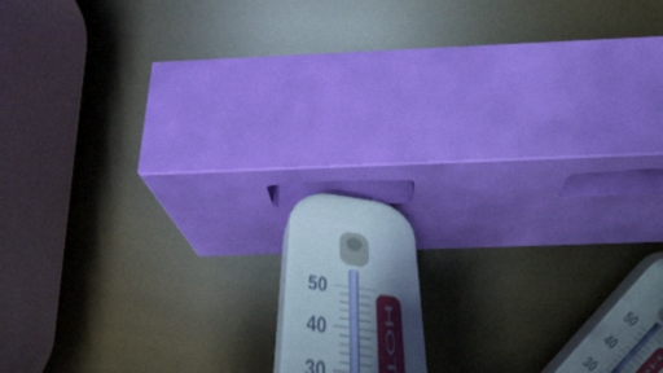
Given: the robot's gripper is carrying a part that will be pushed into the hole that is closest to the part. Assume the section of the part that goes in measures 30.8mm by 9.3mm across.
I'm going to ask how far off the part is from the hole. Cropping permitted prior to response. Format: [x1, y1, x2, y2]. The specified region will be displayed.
[150, 53, 470, 373]
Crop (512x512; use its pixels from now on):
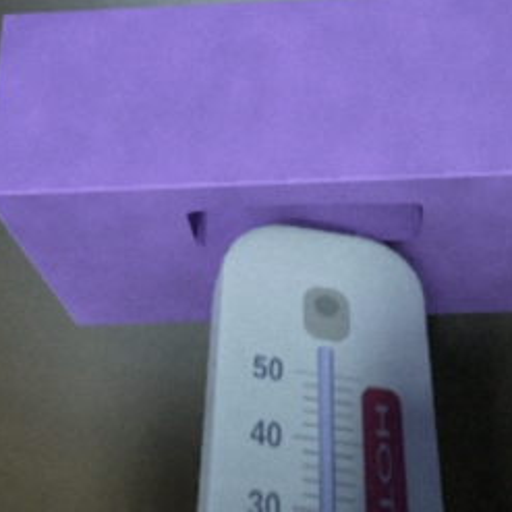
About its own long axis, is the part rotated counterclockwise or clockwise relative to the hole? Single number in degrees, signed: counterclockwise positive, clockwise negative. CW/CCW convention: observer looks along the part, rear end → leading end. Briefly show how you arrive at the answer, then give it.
Across its leading end, its midline runs from (251, 235) to (383, 255)
Matched to the hole, that would run from (250, 248) to (386, 242)
So it's rolled about 17° clockwise
Final answer: -17
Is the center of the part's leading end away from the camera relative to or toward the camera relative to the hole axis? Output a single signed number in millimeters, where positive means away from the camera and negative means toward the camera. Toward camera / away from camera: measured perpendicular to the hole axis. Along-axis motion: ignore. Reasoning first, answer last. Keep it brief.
Leading end at (318, 245), hole at (305, 224)
Gap along the axis ≈ 2.9 mm
Pushed straight in, it lands at (317, 228)
Its miss has a component of 4.5 px away from the camera
Scale that way ≈ 2.74 px/mm
Offset = 4.5 / 2.74 = 1.6 mm
Final answer: 1.6
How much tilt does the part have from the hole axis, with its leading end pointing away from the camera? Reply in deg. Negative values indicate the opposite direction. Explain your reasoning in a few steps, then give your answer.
If it were straight, the part would be seen about 66° from end-on
It's seen about 50° from end-on
Its rear end leans 66 - 50 = 16° toward the camera, so its leading end points away from the camera
Final answer: 16
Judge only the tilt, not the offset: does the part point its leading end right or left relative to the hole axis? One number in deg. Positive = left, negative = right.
0
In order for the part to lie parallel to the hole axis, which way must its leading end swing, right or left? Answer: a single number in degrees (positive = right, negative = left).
0
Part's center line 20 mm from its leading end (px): (319, 353)
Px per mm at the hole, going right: 6.4
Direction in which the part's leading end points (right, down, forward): [0.01, -0.75, 0.66]
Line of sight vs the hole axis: 65°
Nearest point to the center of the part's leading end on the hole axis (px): (306, 241)
